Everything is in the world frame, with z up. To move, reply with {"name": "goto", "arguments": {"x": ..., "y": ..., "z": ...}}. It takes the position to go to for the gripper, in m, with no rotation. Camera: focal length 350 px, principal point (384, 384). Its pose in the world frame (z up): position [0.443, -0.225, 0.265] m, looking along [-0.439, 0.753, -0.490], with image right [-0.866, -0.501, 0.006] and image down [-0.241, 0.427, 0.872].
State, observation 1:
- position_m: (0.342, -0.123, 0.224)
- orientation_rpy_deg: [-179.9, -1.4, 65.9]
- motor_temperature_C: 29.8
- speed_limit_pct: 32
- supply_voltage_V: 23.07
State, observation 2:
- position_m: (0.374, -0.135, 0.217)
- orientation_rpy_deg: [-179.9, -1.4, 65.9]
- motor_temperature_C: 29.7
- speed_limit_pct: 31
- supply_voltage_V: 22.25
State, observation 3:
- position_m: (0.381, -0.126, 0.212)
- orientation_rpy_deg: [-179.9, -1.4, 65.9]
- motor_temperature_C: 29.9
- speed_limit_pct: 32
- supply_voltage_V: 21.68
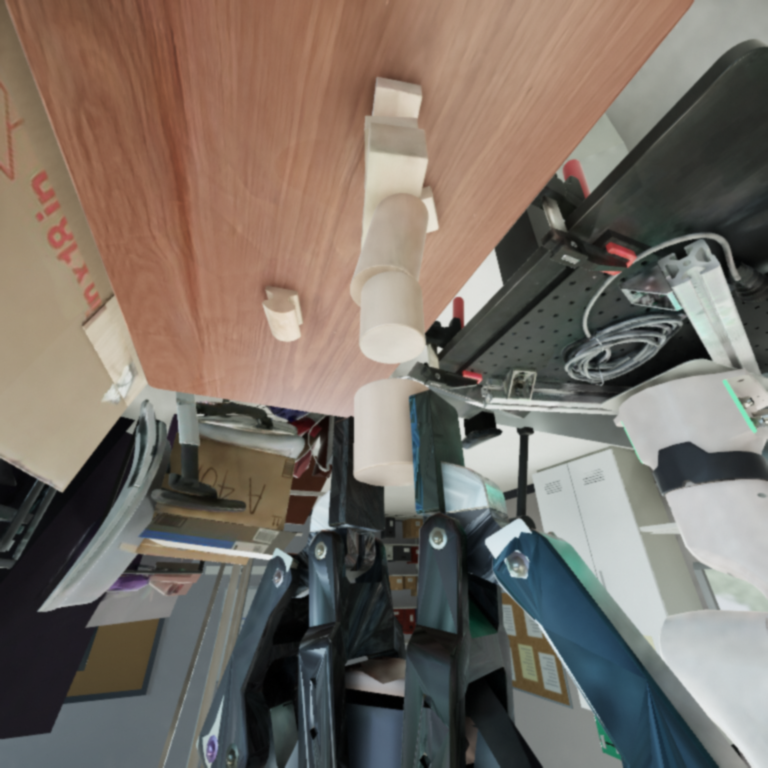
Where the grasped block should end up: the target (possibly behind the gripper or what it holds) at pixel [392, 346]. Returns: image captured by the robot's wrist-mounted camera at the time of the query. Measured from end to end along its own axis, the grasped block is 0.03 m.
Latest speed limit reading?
32%

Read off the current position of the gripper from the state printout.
(0.381, -0.126, 0.212)

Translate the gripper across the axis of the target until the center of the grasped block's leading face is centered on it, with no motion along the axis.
{"name": "goto", "arguments": {"x": 0.377, "y": -0.120, "z": 0.212}}
